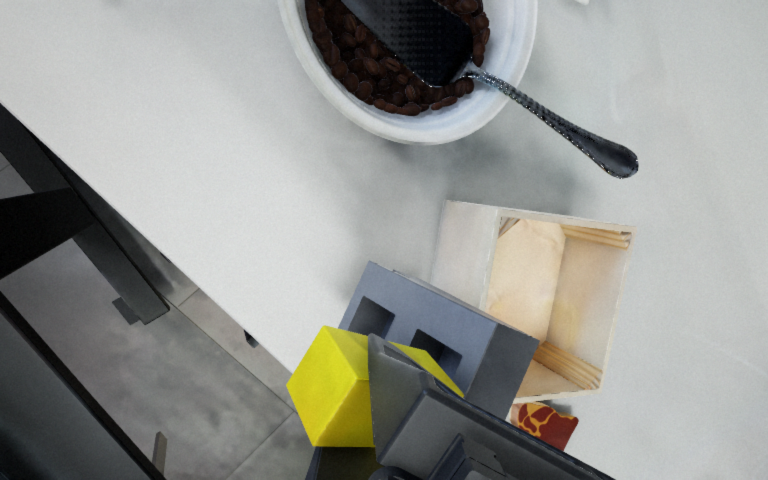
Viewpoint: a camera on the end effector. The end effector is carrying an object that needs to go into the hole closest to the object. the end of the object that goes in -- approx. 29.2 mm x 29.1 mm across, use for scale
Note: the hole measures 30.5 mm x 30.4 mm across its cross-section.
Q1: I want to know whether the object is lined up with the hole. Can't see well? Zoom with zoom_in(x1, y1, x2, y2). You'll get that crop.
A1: zoom_in(210, 180, 510, 480)
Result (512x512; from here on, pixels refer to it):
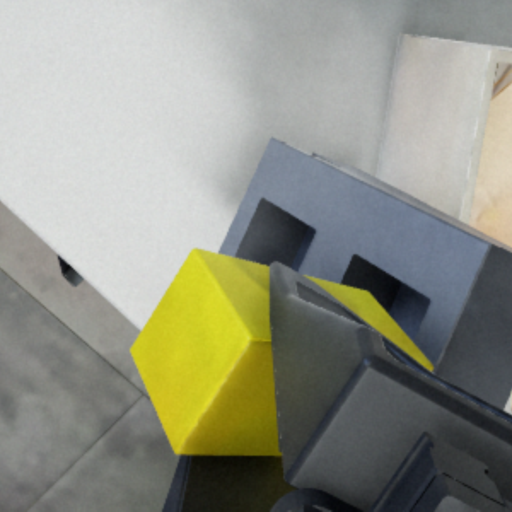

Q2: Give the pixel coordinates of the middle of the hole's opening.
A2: [367, 326]

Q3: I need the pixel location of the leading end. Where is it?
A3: [370, 370]

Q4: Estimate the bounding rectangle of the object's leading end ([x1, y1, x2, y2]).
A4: [312, 290, 436, 459]

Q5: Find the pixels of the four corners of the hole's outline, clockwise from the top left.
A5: [354, 252], [431, 299], [383, 409], [310, 349]

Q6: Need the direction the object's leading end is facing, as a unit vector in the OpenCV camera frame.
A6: [0.70, 0.32, 0.64]

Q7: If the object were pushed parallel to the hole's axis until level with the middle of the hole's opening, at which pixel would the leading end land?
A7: [380, 372]

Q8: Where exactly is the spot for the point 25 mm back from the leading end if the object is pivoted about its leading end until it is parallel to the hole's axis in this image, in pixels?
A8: [305, 360]

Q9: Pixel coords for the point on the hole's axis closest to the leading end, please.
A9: [358, 323]

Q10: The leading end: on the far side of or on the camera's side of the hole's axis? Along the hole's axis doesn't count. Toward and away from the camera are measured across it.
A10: Camera's side

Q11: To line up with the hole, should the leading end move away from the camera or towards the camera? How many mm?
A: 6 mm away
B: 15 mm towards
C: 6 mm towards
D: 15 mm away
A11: A

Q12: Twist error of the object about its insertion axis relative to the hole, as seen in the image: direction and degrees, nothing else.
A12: clockwise 13°

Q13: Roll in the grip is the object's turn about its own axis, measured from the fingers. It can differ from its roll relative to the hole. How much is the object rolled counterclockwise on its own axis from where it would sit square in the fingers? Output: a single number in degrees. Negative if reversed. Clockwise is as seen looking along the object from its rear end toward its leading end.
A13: -1

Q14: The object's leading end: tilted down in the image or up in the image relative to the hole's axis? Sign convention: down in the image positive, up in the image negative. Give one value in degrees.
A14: -1
